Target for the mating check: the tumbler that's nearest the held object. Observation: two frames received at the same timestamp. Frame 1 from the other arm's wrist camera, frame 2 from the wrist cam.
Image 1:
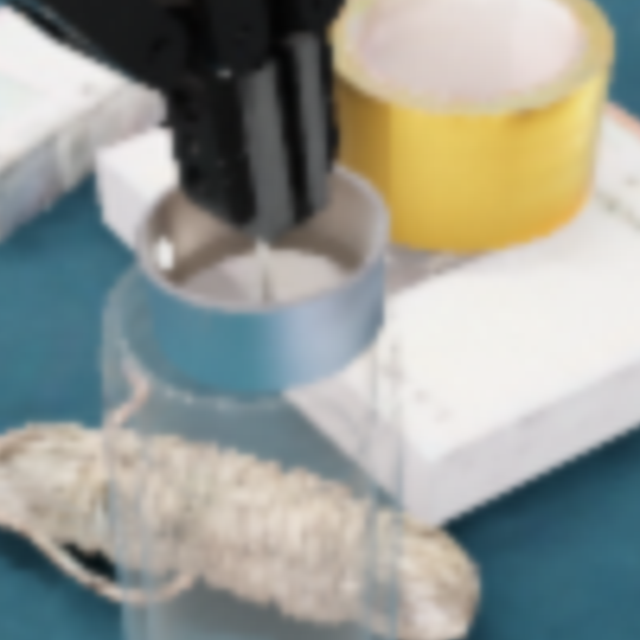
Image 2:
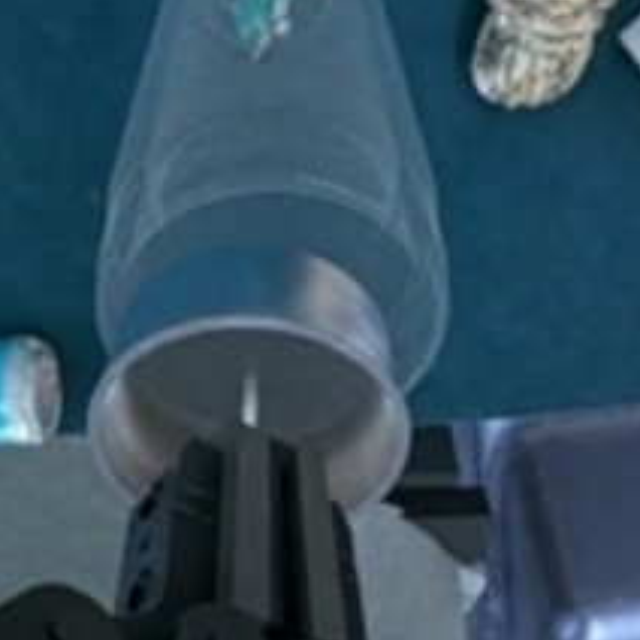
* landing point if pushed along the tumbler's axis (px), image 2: (252, 346)
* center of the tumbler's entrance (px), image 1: (249, 312)
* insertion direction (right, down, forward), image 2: [-0.01, -0.46, 0.89]
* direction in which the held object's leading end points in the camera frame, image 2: [0.00, -0.42, 0.91]
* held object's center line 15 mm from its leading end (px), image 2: (249, 416)
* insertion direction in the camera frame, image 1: [0.02, 0.68, 0.74]
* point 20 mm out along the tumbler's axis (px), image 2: (272, 408)
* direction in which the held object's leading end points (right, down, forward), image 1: [0.07, 0.68, 0.73]
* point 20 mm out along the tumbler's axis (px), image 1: (247, 233)
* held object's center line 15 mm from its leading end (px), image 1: (264, 256)
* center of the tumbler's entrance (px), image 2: (272, 325)
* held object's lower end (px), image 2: (251, 357)
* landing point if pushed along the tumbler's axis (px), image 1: (269, 326)
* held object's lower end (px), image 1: (269, 315)

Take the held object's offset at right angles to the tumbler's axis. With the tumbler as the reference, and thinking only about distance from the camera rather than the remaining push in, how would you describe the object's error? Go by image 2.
Further from the camera than the target

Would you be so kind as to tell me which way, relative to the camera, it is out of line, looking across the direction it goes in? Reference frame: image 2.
Away from the camera

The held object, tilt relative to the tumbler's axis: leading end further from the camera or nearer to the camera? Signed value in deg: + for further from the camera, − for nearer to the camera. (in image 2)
3.0

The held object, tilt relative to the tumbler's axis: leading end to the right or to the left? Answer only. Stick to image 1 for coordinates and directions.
right

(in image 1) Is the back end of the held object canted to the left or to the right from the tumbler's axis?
left
